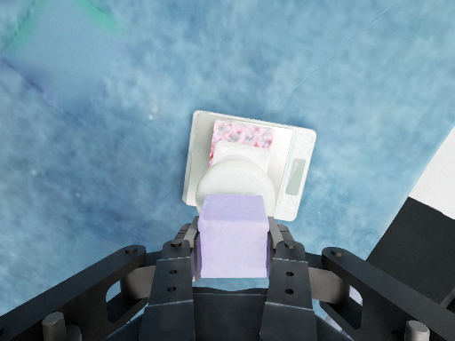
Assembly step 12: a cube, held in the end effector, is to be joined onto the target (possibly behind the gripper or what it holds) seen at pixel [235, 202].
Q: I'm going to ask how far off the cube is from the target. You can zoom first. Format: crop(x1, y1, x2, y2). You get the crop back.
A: crop(120, 120, 300, 300)
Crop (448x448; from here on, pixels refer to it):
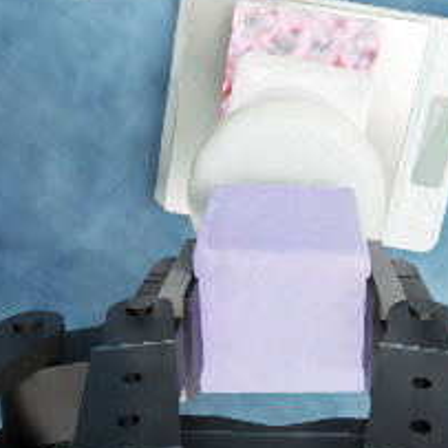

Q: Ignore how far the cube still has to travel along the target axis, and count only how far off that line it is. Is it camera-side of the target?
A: No.

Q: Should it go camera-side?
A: Yes.

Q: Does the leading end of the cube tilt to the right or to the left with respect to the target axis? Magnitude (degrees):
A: 0°

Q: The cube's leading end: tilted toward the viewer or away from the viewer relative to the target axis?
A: Toward

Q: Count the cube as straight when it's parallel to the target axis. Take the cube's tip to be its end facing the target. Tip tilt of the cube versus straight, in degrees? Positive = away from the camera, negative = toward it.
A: -6°
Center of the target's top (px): [285, 204]
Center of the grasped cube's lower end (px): [284, 243]
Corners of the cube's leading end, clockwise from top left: [210, 183], [356, 181], [353, 299], [217, 300]
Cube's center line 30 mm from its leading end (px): [282, 313]
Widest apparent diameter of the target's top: 182 px
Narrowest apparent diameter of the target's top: 170 px
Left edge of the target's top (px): [194, 201]
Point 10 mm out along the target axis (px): [285, 218]
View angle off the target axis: 21°
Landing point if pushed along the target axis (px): [284, 238]
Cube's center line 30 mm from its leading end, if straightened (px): [282, 300]
